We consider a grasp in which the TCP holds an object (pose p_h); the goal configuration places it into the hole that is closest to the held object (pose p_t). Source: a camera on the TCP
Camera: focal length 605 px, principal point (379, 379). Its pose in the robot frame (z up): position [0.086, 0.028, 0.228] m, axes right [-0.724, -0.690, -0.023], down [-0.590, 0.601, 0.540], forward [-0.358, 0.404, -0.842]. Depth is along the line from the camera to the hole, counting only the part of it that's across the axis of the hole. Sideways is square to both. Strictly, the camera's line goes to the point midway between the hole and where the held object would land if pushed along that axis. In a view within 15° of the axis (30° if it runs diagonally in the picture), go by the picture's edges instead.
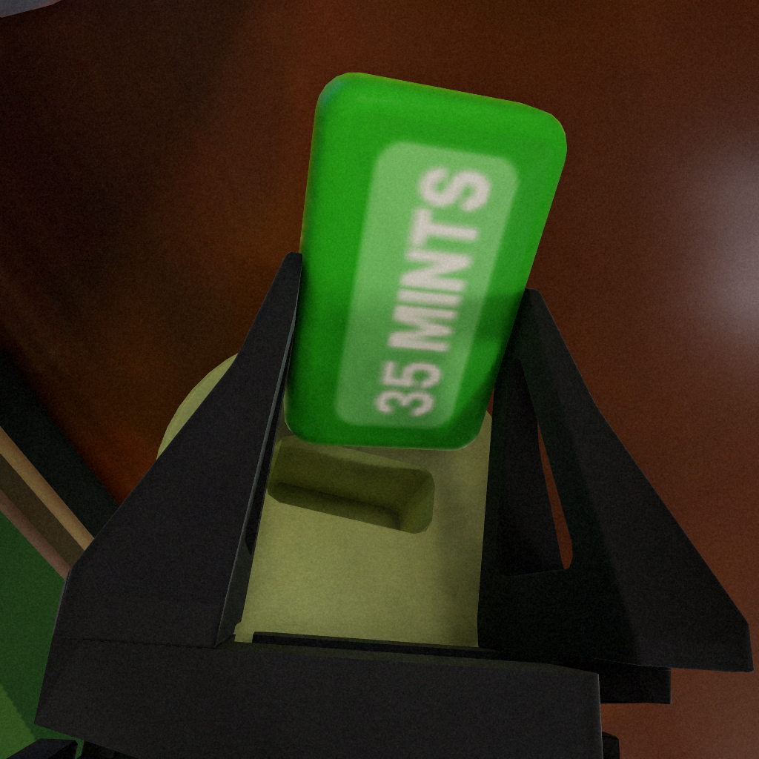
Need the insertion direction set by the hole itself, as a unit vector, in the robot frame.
[-0.41, 0.82, -0.39]
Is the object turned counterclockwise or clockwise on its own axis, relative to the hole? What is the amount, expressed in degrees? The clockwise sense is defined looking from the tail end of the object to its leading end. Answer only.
counterclockwise, 11.3°
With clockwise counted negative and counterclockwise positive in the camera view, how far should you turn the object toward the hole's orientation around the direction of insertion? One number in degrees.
-11.3°
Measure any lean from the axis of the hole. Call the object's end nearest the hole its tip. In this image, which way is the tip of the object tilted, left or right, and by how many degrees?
Right, 14.8 degrees
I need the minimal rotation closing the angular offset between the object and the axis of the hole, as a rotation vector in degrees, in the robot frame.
[-22, -14, -7]
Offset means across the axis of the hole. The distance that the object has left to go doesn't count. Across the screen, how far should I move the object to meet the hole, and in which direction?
1.5 mm to the right
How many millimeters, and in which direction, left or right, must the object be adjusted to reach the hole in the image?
1.5 mm, right
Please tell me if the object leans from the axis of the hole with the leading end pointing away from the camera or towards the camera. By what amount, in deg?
towards, 23.2°
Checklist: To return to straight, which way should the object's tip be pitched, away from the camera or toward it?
The tip should be pitched 23.2° away from the camera.
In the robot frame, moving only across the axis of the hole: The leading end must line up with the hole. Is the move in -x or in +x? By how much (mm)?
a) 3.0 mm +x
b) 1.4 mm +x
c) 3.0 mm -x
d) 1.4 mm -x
d
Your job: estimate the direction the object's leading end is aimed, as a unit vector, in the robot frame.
[-0.55, 0.83, 0.05]
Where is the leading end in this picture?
(377, 431)
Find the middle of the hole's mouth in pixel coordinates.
(353, 483)
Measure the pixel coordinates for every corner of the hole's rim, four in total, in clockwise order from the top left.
(279, 431), (436, 470), (430, 537), (261, 498)
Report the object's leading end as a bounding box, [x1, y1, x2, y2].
[292, 408, 465, 456]
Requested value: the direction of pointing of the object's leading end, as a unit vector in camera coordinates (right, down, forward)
[-0.18, 0.86, 0.49]
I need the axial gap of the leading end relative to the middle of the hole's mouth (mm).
33.4 mm
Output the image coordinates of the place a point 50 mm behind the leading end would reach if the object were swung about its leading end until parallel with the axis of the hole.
(445, 311)
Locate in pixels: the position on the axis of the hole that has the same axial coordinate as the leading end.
(383, 433)
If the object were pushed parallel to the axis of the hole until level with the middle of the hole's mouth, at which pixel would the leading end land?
(348, 482)
